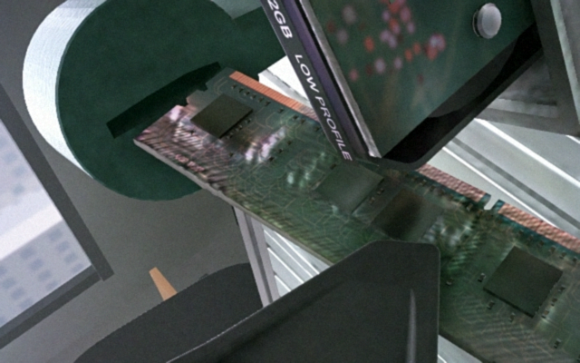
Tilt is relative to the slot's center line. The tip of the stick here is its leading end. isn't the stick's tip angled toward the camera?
yes
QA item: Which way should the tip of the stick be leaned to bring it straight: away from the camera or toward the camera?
The tip should be leaned 27° away from the camera.
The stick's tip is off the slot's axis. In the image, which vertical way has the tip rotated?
Up
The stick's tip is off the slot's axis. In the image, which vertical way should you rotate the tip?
Down
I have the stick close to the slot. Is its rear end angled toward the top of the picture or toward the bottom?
Bottom
